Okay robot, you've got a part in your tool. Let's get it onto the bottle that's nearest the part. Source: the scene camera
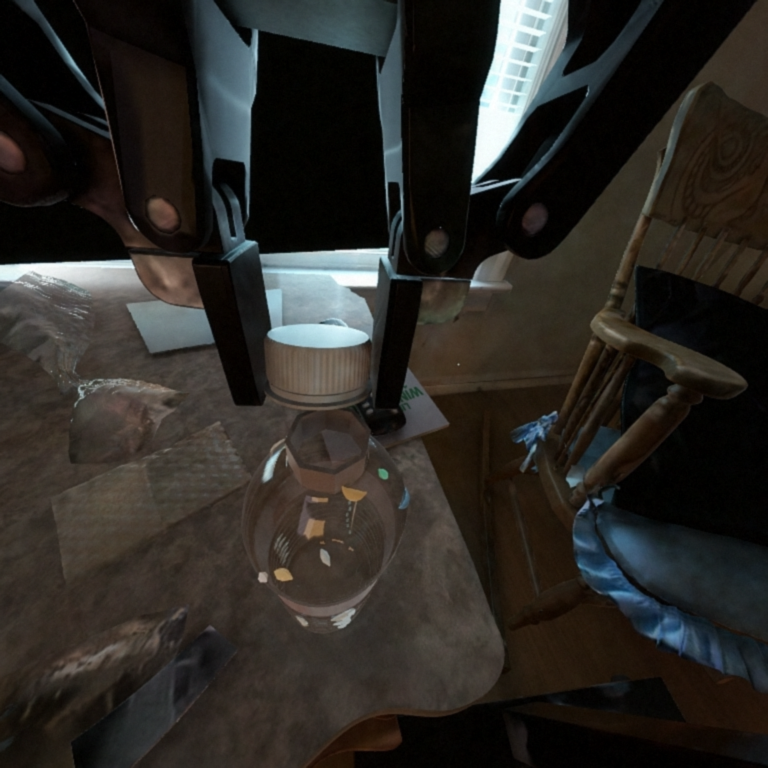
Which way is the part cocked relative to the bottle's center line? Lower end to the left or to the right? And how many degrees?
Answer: 0.8° left
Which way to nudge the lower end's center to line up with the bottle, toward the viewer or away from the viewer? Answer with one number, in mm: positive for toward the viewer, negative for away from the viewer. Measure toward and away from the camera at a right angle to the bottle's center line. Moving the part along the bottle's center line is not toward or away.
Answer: +12
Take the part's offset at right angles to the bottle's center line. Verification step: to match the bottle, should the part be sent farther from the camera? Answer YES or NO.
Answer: NO
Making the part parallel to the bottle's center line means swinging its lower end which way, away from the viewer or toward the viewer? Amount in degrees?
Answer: 21.4° away
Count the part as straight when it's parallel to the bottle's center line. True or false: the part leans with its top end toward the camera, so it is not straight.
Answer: False
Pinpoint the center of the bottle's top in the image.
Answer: (329, 435)
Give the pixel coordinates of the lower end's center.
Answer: (320, 386)
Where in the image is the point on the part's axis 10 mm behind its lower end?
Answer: (320, 353)
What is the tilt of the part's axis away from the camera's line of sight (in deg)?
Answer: 66.1
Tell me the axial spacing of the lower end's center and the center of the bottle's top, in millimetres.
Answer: 8
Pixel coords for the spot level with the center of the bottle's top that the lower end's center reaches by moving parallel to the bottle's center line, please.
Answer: (320, 404)
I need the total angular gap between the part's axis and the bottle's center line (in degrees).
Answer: 21.4
